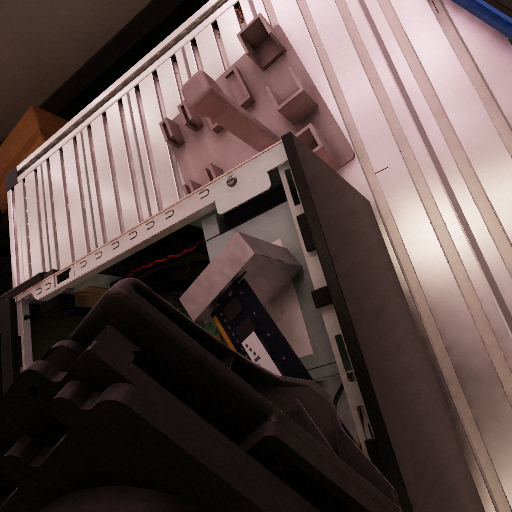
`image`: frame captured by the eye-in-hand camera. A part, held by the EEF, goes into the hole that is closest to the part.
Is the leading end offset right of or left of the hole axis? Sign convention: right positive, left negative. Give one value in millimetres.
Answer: -2.8
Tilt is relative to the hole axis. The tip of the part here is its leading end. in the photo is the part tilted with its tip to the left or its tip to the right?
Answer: right
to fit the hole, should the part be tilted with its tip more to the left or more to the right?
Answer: left
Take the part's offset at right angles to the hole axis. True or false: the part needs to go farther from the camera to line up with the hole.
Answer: False
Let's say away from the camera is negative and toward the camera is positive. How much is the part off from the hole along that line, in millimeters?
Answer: -2.2 mm
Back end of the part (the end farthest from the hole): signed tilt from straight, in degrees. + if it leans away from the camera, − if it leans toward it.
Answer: -3°
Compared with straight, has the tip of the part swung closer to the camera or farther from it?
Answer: farther
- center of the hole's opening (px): [228, 290]
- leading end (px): [226, 296]
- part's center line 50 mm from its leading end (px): [273, 369]
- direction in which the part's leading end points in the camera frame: [-0.50, -0.68, 0.53]
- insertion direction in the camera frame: [-0.55, -0.69, 0.48]
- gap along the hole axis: 1.4 mm
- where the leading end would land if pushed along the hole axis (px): [225, 294]
